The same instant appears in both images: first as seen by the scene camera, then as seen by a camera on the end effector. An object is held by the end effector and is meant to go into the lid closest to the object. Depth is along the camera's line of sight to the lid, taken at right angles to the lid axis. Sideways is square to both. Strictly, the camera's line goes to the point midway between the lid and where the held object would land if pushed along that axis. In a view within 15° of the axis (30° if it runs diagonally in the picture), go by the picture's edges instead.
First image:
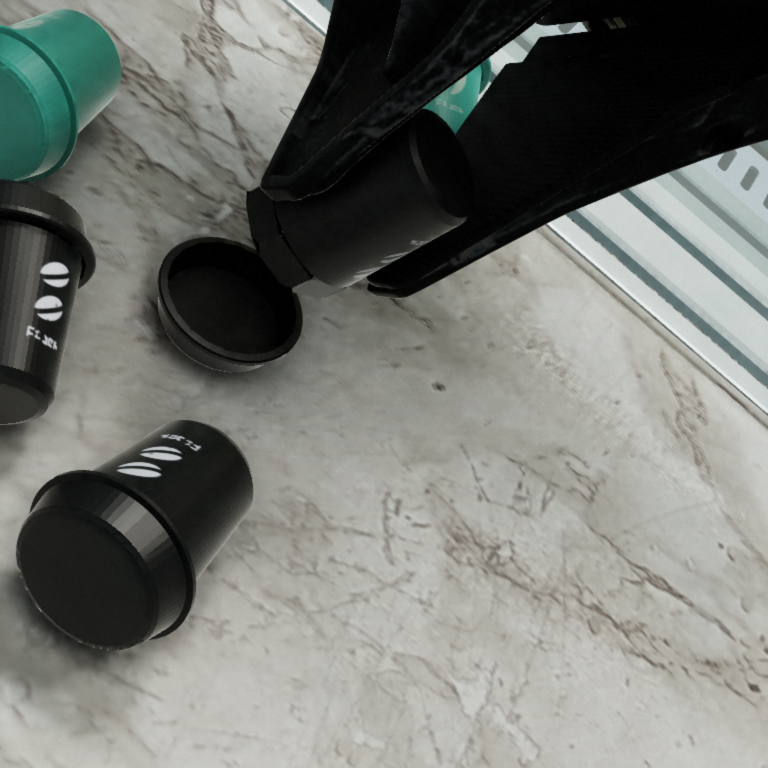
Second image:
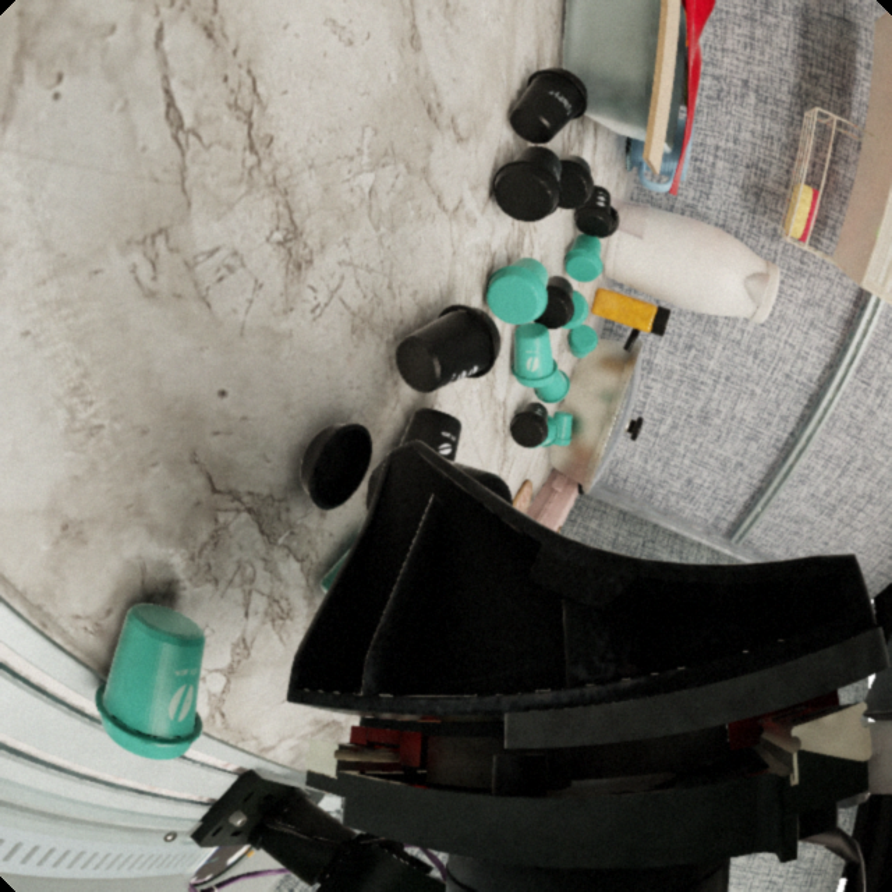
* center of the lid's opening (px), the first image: (233, 296)
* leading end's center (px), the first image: (292, 233)
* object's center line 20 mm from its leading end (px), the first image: (363, 200)
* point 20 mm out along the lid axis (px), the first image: (267, 244)
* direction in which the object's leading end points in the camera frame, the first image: [-0.79, 0.29, 0.54]
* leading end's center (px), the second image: (400, 492)
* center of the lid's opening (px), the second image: (344, 468)
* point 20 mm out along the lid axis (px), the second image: (384, 489)
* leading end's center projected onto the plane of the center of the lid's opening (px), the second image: (342, 462)
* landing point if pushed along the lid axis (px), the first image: (244, 305)
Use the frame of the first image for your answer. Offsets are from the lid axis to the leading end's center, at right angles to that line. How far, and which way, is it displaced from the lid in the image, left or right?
3.3 mm right
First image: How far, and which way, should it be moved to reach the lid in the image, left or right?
3.3 mm left
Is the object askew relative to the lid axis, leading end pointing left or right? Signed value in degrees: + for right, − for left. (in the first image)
-25
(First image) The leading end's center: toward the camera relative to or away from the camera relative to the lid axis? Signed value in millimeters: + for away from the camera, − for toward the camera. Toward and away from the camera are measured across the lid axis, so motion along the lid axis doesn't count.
-0.4
